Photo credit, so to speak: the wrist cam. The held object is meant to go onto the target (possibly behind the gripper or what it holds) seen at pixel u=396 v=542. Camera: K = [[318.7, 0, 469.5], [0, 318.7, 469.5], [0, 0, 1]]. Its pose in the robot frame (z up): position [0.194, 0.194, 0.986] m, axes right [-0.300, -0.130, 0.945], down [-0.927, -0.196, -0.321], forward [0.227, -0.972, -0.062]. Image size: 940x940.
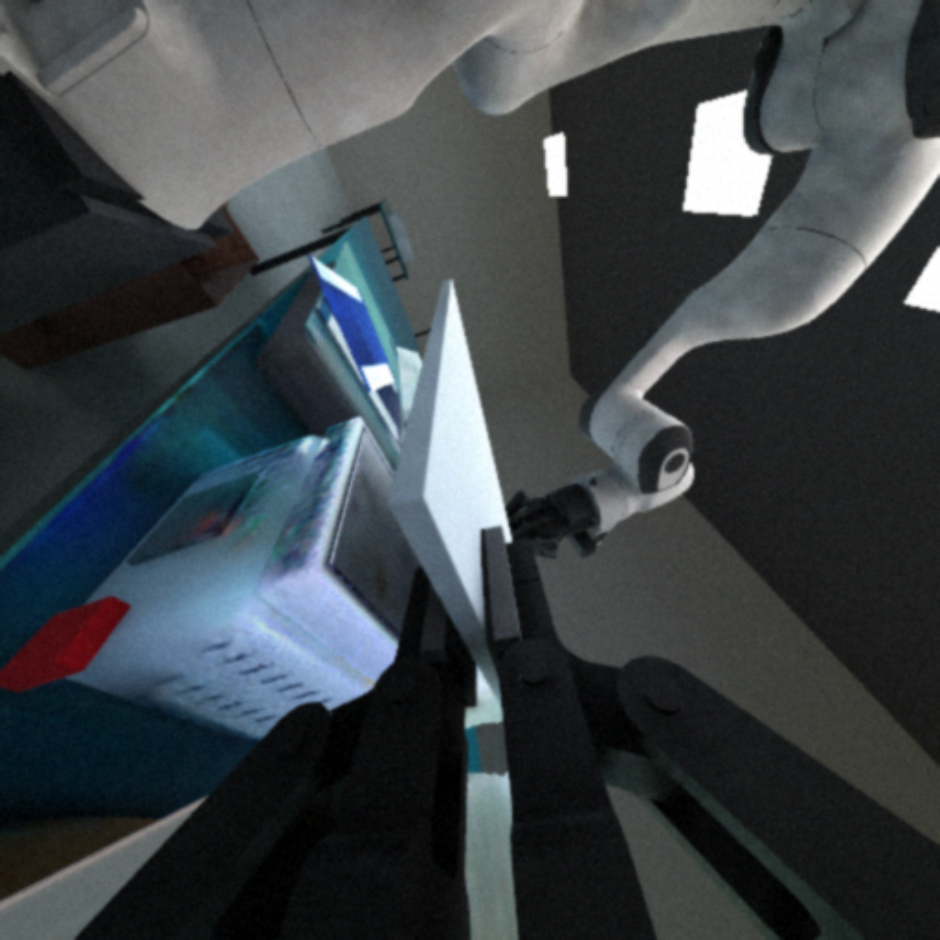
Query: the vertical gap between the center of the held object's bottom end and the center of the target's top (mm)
61.4 mm

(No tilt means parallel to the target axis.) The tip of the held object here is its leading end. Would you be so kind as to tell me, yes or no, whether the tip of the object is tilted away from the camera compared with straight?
Yes

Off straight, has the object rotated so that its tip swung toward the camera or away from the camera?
Away from the camera

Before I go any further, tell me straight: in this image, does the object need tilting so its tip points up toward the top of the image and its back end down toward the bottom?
No

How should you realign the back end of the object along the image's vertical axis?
Tilt it up

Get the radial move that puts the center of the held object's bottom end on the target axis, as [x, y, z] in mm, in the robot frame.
[15.7, -16.7, 0.0]

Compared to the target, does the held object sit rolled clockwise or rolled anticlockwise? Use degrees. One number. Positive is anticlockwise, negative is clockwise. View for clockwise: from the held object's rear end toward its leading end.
1

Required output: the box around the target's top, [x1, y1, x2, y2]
[315, 416, 437, 688]

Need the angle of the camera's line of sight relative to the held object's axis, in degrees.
85°

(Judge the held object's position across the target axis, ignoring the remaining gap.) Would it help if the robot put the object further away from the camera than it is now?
Yes

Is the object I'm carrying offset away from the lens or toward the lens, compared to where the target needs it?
It's offset toward the lens.

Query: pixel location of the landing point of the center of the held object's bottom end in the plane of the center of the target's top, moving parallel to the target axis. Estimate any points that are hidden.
[393, 569]

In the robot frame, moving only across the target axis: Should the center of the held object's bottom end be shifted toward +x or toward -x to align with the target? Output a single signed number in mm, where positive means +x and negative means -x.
15.7

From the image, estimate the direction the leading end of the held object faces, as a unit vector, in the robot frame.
[0.15, -0.03, -0.99]

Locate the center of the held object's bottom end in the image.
[492, 537]

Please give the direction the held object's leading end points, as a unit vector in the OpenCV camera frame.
[-0.97, 0.19, 0.12]
